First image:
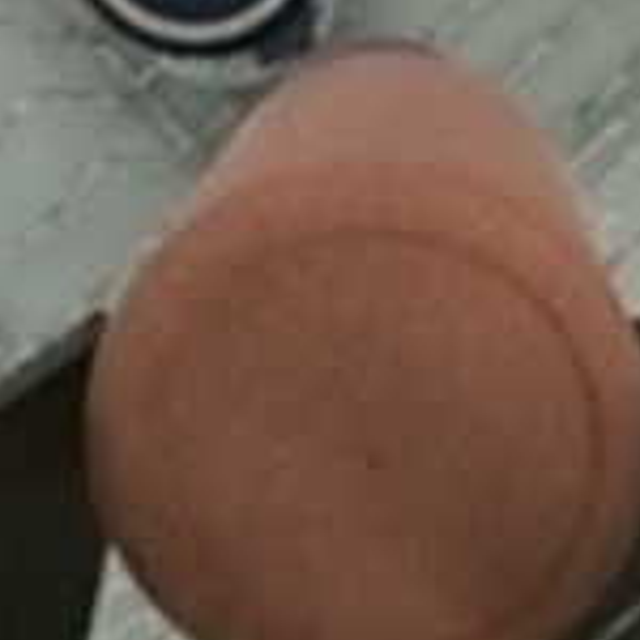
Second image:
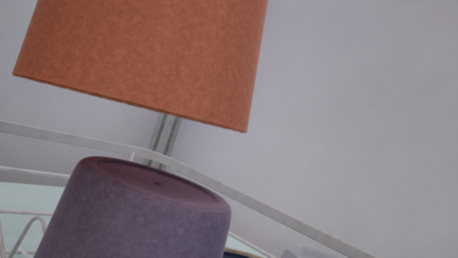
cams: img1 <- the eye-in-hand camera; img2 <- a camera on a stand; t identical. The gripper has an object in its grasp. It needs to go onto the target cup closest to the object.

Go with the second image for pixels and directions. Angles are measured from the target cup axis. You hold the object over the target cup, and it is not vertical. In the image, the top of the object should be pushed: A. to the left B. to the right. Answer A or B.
B
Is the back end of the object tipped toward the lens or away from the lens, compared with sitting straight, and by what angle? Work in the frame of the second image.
Away from the lens, 4°
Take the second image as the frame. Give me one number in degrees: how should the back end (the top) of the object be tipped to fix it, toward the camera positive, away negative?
+4°
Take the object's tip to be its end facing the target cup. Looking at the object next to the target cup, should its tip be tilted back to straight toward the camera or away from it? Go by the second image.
Its tip should be tilted back away from the camera.
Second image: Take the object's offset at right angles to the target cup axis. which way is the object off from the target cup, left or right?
left
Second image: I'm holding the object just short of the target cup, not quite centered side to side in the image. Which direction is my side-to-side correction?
Rightward.
